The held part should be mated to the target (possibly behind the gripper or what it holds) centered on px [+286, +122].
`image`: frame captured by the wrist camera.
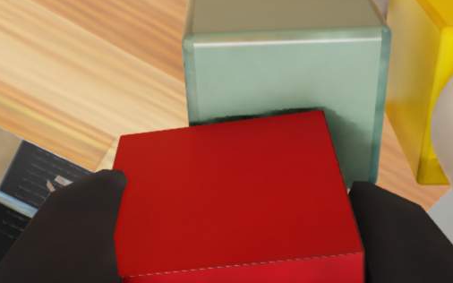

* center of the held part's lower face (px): (232, 194)
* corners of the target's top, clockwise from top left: (181, 40), (396, 31), (378, 192), (194, 198)
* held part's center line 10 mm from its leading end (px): (234, 238)
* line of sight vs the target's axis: 33°
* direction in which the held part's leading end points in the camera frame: [0.01, -0.52, 0.85]
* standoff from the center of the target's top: 1.5 mm
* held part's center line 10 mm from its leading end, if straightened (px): (233, 238)
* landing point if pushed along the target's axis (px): (232, 188)
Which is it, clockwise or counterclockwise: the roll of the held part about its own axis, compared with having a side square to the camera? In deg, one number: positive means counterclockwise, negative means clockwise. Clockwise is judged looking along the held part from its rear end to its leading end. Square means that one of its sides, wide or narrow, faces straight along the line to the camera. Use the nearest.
+6
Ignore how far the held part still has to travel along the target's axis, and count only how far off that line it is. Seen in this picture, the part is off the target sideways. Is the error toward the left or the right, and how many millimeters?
Toward the left, 9.5 mm
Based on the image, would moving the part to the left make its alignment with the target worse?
Yes
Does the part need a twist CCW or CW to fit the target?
It needs a 6° twist CW.
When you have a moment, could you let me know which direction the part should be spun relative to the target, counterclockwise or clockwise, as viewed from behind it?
Clockwise
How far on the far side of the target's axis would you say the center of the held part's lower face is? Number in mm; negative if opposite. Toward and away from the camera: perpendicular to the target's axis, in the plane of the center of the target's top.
+12.1
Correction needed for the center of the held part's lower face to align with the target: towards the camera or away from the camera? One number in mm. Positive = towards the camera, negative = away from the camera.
+12.1
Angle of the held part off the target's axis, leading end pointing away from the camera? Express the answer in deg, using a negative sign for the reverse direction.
0
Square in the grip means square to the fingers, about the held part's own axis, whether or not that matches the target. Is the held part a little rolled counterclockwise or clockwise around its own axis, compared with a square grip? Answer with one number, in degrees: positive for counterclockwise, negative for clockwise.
+11
